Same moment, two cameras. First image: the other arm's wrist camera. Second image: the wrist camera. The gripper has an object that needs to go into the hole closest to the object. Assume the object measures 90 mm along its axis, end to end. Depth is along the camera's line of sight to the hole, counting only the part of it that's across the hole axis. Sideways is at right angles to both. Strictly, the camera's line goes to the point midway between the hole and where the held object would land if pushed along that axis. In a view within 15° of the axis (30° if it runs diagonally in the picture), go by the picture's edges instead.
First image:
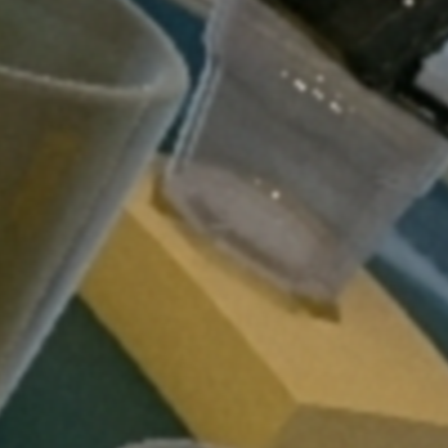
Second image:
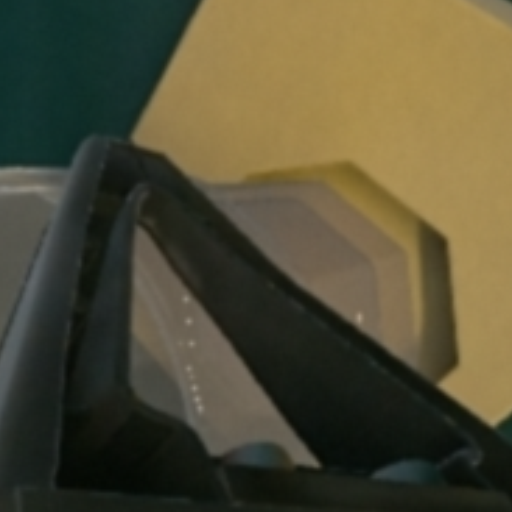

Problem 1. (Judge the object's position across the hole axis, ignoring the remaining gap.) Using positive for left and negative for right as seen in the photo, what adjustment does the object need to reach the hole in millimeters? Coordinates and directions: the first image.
-1 mm

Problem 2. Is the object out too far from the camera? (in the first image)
Yes

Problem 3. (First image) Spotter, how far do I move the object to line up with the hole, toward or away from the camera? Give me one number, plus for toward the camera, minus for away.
+4 mm

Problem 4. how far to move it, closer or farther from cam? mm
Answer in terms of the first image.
closer, 4 mm
